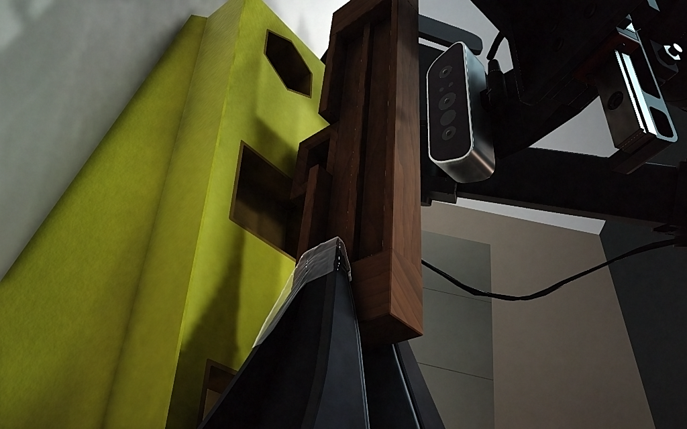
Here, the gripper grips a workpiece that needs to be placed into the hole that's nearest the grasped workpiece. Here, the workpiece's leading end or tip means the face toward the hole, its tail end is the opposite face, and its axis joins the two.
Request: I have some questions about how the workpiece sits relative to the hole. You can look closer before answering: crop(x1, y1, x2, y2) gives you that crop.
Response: crop(190, 80, 500, 390)
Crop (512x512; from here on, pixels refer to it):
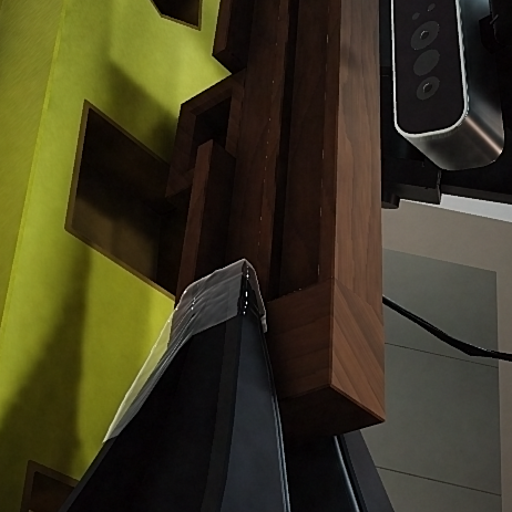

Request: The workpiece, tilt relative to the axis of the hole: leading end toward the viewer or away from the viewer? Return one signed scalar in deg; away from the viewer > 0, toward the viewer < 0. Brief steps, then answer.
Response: Leading end at x=221, y=188
50 mm back along its center line: x=409, y=93
If it were straight, that would be at x=414, y=88
The difference has a component of 5.8 px toward the viewer
At about 1.46 px/mm, that's 5.8 / 1.46 = 4.0 mm
Its tail end leans asin(4.0 / 50) = 5° that way, so its leading end points away from the viewer
Answer: 5

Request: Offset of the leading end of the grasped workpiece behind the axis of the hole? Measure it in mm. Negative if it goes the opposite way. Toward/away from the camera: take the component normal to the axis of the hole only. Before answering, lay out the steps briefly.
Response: Leading end at x=221, y=188, hole at x=143, y=209
Gap along the axis ≈ 3.4 mm
Pushed straight in, it lands at x=210, y=194
Its miss has a component of 65.5 px away from the viewer
Scale that way ≈ 2.47 px/mm
Offset = 65.5 / 2.47 = 26.5 mm
Answer: 26.5

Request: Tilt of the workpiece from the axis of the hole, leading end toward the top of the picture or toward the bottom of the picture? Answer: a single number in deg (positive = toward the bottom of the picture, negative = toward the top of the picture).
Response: 0

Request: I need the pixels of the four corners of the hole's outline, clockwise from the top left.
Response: x=89, y=106, x=202, y=194, x=197, y=310, x=71, y=227

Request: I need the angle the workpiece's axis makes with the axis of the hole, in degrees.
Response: 5°
